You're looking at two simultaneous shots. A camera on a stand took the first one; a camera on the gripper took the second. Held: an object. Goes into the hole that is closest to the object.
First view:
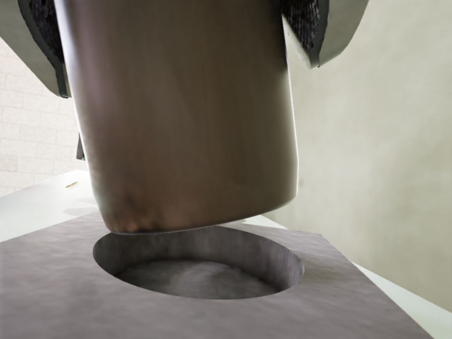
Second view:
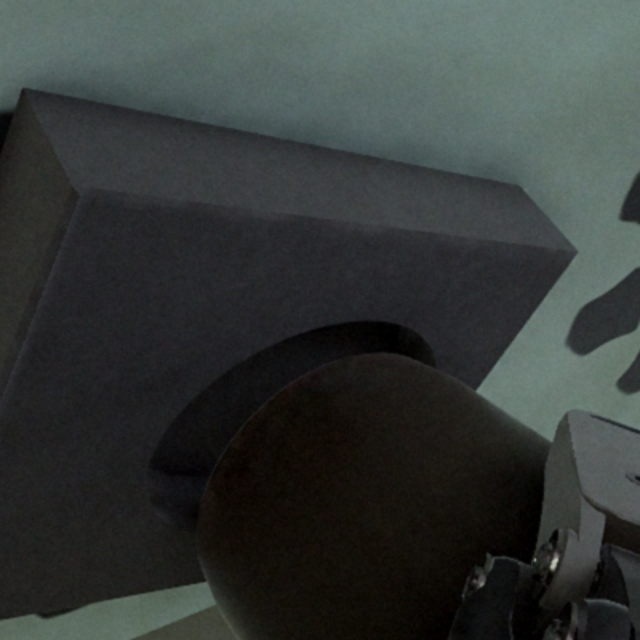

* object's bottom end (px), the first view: (205, 210)
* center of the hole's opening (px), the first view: (202, 247)
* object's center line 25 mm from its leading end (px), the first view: (194, 140)
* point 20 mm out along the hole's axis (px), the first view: (208, 191)
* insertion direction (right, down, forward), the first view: [-0.12, 0.99, 0.03]
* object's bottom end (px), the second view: (328, 479)
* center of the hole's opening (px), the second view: (301, 435)
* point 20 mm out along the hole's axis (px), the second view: (341, 505)
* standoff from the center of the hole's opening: 13.1 mm
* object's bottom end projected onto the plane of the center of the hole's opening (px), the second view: (301, 434)
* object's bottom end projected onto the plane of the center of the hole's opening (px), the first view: (201, 247)
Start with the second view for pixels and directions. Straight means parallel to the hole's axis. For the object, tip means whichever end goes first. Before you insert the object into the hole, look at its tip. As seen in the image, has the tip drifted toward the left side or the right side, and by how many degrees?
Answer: The left side, 12 degrees
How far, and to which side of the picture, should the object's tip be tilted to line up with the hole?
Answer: 12° to the right
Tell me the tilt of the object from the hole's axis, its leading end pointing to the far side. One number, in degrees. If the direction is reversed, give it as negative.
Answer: 11
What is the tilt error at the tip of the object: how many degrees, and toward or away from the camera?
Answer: 11° away from the camera
